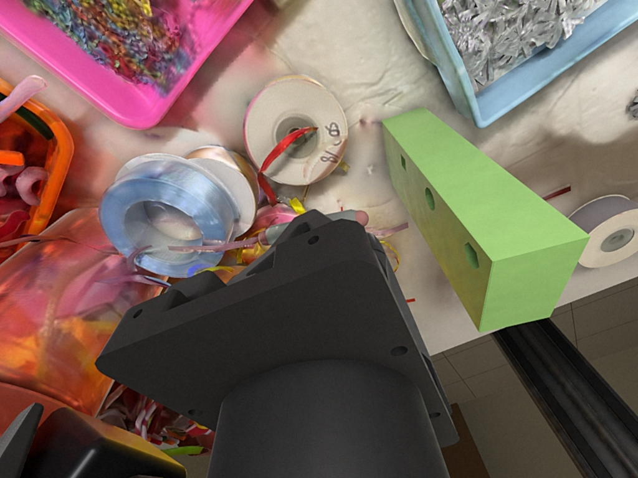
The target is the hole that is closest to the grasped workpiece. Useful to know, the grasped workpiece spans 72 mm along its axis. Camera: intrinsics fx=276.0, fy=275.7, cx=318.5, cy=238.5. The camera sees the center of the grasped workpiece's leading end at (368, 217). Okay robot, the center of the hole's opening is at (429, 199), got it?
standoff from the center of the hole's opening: 32.8 mm
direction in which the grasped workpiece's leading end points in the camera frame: [0.87, -0.15, -0.47]
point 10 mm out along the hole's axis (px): (410, 204)
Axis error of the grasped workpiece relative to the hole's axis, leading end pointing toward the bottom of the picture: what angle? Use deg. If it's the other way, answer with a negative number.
5
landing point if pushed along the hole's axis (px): (432, 198)
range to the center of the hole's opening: 15.4 cm
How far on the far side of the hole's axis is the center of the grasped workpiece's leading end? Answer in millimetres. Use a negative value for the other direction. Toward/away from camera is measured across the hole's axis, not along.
-3.9
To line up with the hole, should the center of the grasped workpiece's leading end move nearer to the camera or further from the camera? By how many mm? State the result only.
further, 3.9 mm
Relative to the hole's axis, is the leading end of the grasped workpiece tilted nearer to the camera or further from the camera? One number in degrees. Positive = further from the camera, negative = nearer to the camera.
-22
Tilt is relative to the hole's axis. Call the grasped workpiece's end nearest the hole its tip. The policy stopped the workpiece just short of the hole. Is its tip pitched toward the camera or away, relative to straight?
Its tip is pitched toward the camera.
